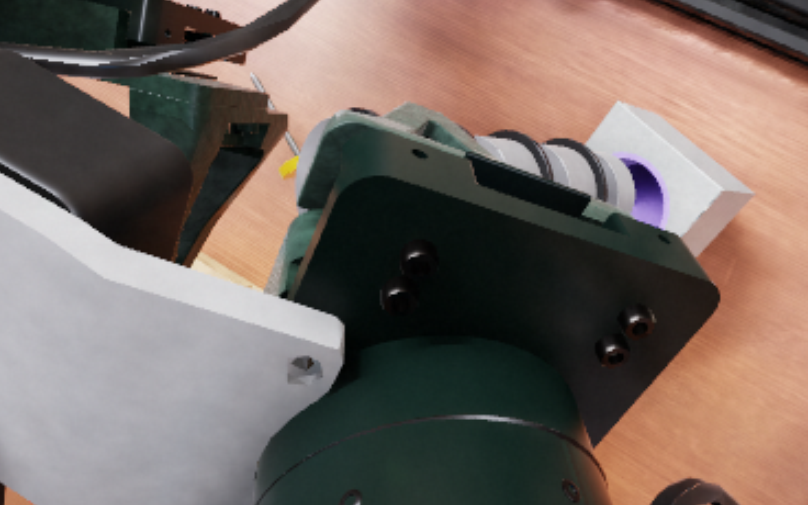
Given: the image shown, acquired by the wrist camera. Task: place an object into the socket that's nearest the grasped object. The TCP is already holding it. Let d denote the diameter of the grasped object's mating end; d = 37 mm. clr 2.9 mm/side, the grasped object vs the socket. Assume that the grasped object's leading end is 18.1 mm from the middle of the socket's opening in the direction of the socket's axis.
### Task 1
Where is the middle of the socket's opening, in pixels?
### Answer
(617, 205)
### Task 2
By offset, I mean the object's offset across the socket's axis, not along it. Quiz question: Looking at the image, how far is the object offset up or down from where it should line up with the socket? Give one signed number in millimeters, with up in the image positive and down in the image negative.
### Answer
+4.0 mm
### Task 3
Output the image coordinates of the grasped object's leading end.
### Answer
(596, 194)
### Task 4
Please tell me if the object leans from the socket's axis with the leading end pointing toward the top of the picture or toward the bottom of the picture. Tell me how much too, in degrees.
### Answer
Up, 1°
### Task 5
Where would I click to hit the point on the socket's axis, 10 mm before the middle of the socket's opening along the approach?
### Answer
(607, 204)
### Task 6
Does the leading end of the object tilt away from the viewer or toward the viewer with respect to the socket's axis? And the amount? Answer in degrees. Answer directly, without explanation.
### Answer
Toward, 4°
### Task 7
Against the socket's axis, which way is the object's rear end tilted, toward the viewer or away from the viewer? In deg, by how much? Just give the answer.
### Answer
Away, 4°
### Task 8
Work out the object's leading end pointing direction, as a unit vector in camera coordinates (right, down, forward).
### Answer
[0.71, 0.01, 0.70]
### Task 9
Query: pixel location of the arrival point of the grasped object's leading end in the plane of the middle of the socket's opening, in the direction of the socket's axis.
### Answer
(616, 196)
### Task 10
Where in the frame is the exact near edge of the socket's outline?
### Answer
(663, 208)
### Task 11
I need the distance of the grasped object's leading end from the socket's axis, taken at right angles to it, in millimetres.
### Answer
4.1 mm
